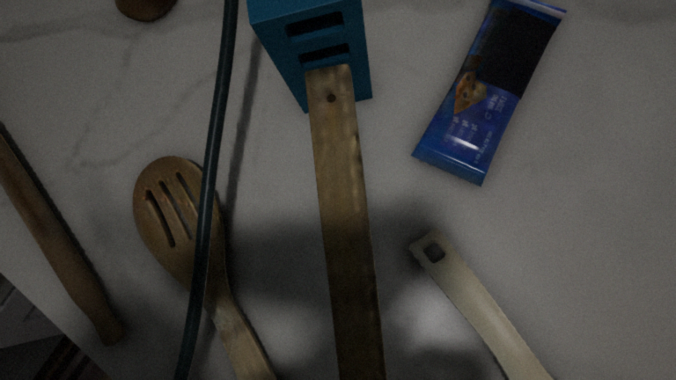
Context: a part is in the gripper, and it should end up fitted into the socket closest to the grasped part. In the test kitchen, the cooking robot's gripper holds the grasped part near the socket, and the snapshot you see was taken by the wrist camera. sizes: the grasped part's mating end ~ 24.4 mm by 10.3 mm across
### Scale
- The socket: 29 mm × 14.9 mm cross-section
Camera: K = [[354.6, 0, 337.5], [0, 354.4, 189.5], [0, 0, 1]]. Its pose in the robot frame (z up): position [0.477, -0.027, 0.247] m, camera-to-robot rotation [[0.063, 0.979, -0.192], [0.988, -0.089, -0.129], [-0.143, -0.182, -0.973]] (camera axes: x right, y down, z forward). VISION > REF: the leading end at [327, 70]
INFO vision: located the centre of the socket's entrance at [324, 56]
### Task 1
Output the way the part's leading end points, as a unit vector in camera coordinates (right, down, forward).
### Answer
[-0.11, -0.97, 0.22]
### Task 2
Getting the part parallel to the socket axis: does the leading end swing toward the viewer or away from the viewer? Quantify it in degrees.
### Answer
toward, 1°
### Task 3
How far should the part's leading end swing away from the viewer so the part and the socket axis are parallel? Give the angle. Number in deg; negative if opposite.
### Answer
-1
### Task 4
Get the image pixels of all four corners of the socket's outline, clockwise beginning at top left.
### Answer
[296, 55], [348, 42], [351, 57], [302, 69]
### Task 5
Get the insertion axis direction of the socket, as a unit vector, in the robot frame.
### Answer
[-0.99, -0.11, 0.00]
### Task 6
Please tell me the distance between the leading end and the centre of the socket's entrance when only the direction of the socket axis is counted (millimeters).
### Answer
12.8 mm
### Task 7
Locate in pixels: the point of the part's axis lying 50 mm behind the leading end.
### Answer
[337, 158]
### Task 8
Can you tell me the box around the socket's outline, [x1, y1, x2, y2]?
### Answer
[296, 42, 351, 69]
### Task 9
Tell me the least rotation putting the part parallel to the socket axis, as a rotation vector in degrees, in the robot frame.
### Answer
[0, 1, 3]
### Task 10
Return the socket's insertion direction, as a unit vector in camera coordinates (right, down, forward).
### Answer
[-0.17, -0.96, 0.21]
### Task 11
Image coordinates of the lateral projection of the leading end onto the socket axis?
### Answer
[328, 76]
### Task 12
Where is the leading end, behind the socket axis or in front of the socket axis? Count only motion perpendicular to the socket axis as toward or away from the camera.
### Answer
in front
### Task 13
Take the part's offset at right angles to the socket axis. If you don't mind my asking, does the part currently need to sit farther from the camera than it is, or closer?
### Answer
farther
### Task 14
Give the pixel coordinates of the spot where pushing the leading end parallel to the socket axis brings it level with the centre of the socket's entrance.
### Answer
[323, 49]
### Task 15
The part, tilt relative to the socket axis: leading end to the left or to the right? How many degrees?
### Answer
right, 4°
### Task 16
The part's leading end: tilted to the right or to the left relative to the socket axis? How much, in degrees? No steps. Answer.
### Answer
right, 4°
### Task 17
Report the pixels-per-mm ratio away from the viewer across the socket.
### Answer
1.0
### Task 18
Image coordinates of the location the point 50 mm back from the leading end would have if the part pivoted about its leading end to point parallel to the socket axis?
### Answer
[344, 158]
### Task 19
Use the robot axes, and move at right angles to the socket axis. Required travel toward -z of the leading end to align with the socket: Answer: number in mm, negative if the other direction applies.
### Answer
+6.2
